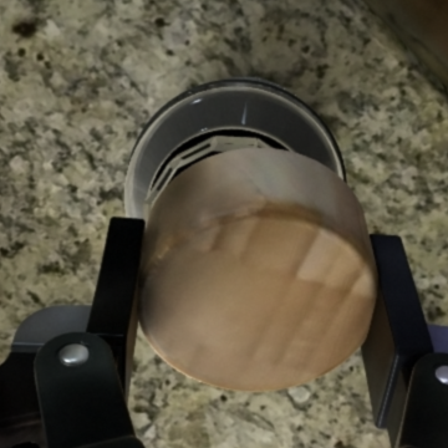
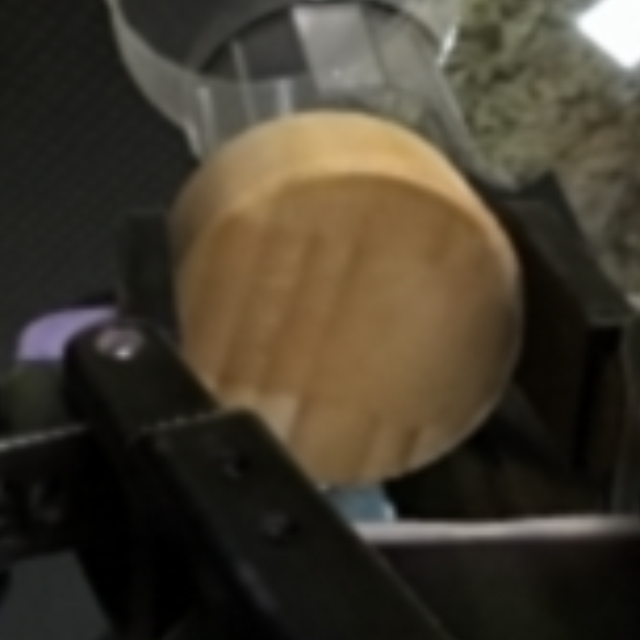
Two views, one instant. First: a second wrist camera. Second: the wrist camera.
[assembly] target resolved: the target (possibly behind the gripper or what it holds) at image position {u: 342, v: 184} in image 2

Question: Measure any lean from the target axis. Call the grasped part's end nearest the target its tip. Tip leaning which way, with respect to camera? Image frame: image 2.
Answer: Away from the camera.
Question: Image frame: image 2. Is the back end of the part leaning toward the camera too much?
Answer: Yes
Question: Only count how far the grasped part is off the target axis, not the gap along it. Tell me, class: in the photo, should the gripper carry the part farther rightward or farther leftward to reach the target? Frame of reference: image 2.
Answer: It should carry it farther rightward.
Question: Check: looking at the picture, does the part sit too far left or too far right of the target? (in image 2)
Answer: Too far left
